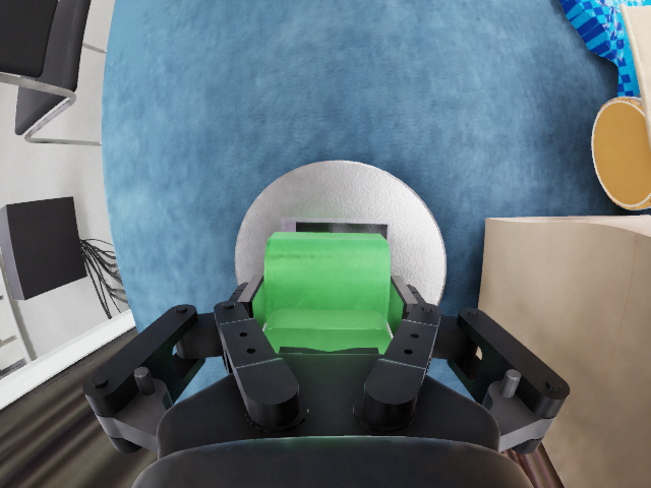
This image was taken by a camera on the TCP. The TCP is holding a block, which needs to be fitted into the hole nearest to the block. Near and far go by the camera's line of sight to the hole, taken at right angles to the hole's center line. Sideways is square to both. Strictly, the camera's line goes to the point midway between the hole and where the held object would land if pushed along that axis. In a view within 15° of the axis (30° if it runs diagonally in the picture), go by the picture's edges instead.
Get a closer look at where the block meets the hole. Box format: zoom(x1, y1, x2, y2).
zoom(180, 130, 420, 370)
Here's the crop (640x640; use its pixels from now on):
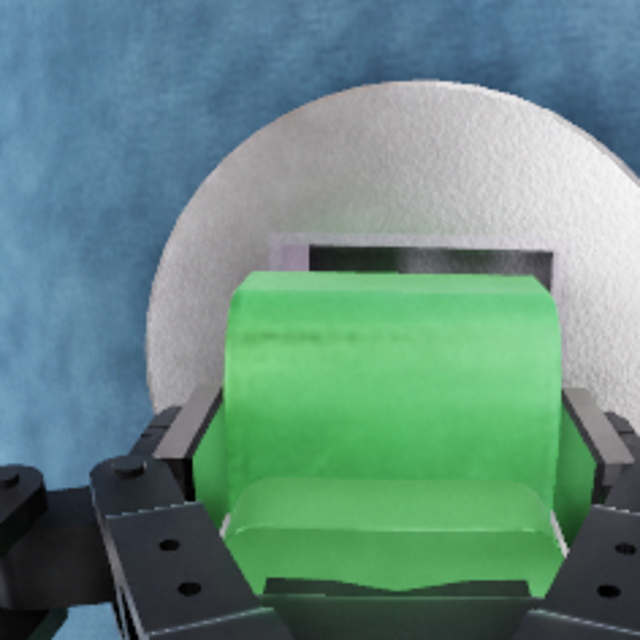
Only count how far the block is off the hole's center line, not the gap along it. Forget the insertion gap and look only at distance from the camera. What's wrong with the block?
Too far from the camera.
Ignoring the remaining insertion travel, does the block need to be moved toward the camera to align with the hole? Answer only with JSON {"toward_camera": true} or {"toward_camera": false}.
{"toward_camera": true}
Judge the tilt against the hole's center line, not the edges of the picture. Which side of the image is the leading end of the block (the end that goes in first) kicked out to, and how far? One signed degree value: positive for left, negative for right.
9°
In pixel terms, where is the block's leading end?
(390, 407)
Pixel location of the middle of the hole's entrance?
(415, 383)
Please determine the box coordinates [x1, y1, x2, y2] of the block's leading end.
[251, 270, 533, 527]
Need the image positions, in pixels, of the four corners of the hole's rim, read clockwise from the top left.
(280, 244), (558, 250), (543, 513), (288, 496)
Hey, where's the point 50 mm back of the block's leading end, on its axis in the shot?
(392, 507)
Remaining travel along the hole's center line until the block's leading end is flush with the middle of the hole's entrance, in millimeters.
5.8 mm
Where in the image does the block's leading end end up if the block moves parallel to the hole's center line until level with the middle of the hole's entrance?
(394, 399)
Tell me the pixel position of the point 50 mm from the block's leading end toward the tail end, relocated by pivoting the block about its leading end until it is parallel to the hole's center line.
(343, 499)
